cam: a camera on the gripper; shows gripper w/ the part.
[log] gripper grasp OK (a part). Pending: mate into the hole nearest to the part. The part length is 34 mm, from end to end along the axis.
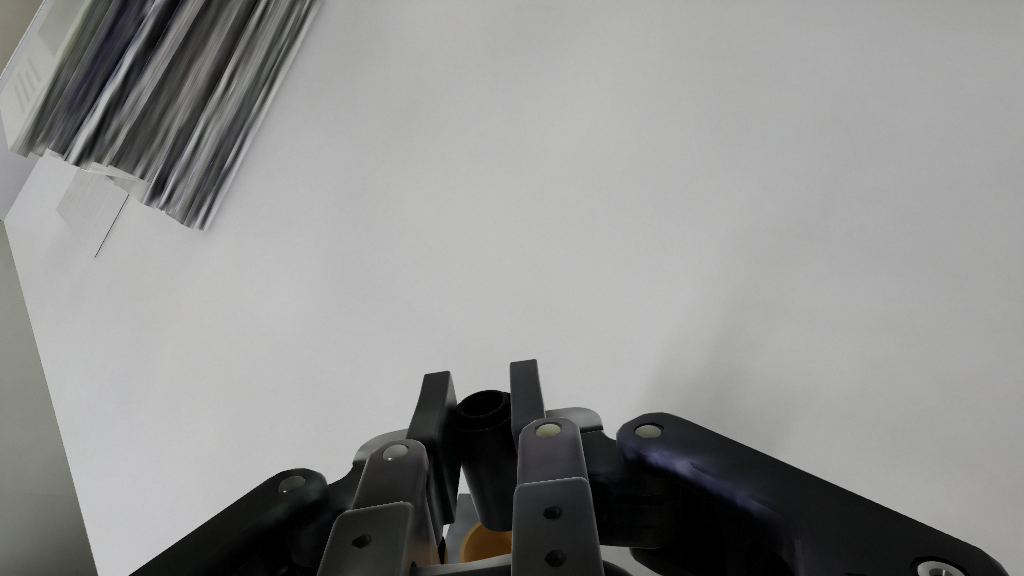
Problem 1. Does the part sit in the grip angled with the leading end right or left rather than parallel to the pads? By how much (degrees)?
2° right
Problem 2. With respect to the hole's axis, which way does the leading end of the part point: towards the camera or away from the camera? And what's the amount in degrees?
11° towards
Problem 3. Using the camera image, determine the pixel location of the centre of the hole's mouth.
(501, 548)
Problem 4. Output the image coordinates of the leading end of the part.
(508, 511)
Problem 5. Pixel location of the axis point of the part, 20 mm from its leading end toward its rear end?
(493, 448)
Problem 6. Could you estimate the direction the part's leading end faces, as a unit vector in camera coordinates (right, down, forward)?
[0.19, 0.94, 0.30]
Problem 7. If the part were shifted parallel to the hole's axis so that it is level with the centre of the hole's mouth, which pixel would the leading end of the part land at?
(517, 544)
